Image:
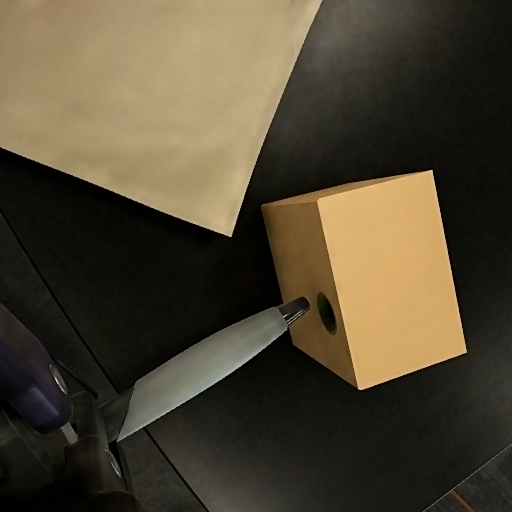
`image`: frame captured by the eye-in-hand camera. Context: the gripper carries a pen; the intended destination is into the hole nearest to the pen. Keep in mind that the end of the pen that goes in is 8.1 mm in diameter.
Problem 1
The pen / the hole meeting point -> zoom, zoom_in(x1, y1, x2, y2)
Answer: zoom_in(210, 220, 390, 400)
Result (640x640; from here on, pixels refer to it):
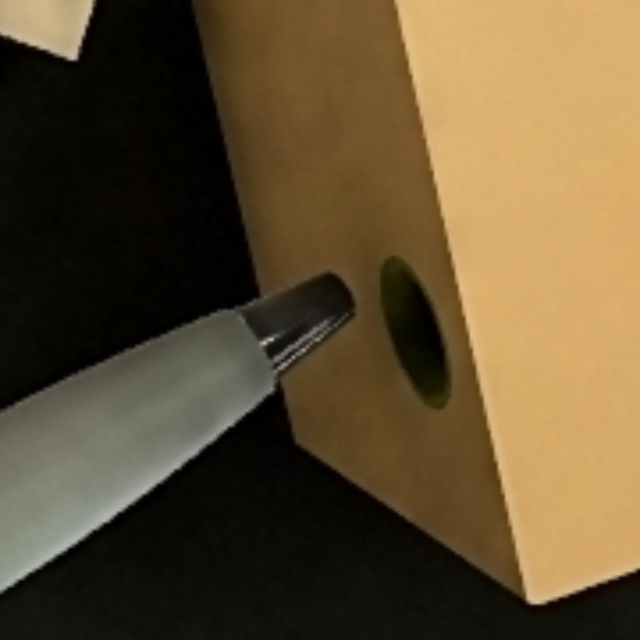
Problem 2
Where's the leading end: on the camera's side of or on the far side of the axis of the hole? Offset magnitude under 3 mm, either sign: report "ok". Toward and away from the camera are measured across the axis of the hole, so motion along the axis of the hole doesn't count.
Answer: Far side
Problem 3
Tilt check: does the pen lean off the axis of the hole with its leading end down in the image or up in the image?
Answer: Up
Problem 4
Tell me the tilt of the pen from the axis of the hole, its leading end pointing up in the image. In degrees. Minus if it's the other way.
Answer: 13.6
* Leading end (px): [342, 292]
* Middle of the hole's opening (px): [414, 333]
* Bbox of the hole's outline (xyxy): [384, 265, 446, 400]
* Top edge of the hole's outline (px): [393, 266]
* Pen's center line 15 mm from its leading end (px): [173, 394]
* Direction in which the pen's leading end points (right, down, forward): [0.84, -0.47, 0.27]
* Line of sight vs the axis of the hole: 70.6°
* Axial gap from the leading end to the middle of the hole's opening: 2.8 mm
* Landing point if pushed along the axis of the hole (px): [376, 282]
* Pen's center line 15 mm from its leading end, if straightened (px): [153, 349]
